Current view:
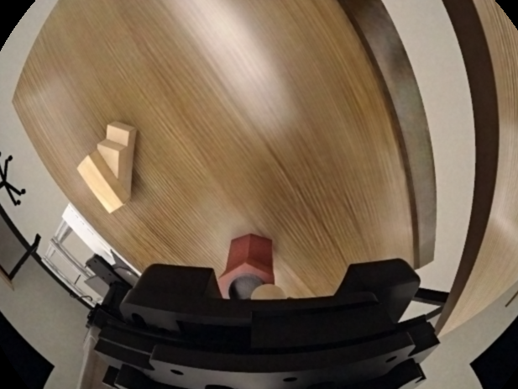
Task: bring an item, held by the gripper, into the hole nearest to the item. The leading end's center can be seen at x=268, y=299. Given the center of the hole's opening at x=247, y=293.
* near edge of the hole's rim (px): x=248, y=275
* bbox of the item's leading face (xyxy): [250, 283, 286, 314]
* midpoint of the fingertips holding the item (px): x=267, y=301
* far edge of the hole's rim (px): x=246, y=310
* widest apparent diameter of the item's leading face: 35 px
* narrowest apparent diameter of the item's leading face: 30 px
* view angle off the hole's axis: 19°
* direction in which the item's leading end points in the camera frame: [-0.02, 0.00, 1.00]
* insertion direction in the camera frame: [-0.01, 0.14, 0.99]
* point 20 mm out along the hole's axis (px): x=245, y=301
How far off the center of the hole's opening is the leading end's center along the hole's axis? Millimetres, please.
Can't tell exactly from this far: about 4 to 24 mm. A closer look would settle it.
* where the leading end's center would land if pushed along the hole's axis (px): x=268, y=294
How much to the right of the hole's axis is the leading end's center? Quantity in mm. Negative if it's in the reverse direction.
18
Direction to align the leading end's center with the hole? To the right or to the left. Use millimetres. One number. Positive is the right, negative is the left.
-18
